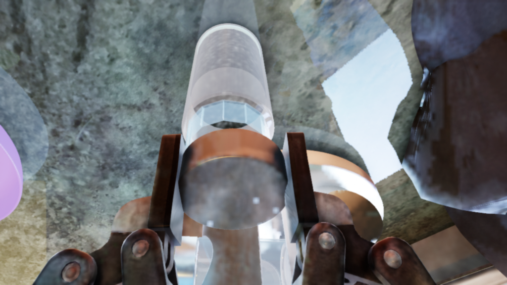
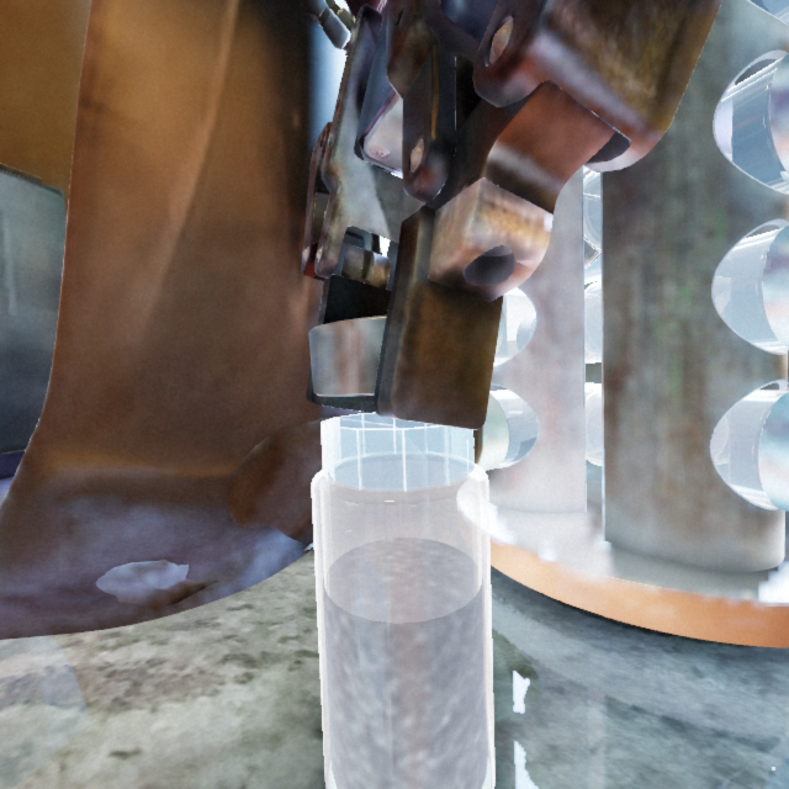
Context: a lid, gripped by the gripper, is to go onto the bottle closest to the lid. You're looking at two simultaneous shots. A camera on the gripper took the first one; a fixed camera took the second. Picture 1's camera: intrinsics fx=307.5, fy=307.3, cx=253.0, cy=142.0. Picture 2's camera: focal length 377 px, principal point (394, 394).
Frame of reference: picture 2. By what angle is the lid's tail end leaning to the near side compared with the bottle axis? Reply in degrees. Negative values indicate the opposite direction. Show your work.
If it were straight, the lid would be seen about 88° from end-on
It's seen about 87° from end-on
Its tail end leans 88 - 87 = 1° to the near side, so its leading end points to the far side
So: 1
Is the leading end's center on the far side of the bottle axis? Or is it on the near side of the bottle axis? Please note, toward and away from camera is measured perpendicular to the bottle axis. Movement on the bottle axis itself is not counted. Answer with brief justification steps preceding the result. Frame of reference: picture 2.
Picture 2: leading end at (400, 388), bottle at (397, 418)
Picture 1: leading end at (233, 168), bottle at (228, 152)
Let g be the gap along the axis, d the offset away from picture 2's camera, and s the offset to the right in picture 2
s ≈ 1.1 mm
In picture 2 it looks 7.5 mm out along the axis: 0.99 g + 0.12 d = 7.5
In picture 1 it looks 2.1 mm across the axis (right is positive): 0.89 d - 0.45 s = 2.1
Solving: g = 7.2 mm, d = 2.9 mm
So: Far side
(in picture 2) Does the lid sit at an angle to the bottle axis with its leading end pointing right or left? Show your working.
Leading end at (400, 388)
10 mm back along its center line: (398, 348)
If it were straight, that would be at (399, 348)
The difference has a component of 1.3 px left
At about 4.02 px/mm, that's 1.3 / 4.02 = 0.3 mm
Its tail end leans asin(0.3 / 10) = 2° that way, so its leading end points right
So: Right
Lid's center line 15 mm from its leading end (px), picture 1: (233, 196)
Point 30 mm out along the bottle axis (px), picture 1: (227, 211)
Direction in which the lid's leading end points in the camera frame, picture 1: [-0.06, -0.65, 0.76]
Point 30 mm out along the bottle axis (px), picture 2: (393, 293)
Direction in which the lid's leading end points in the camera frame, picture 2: [0.07, 1.00, 0.07]
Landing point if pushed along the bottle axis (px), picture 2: (401, 417)
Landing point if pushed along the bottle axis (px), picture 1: (233, 156)
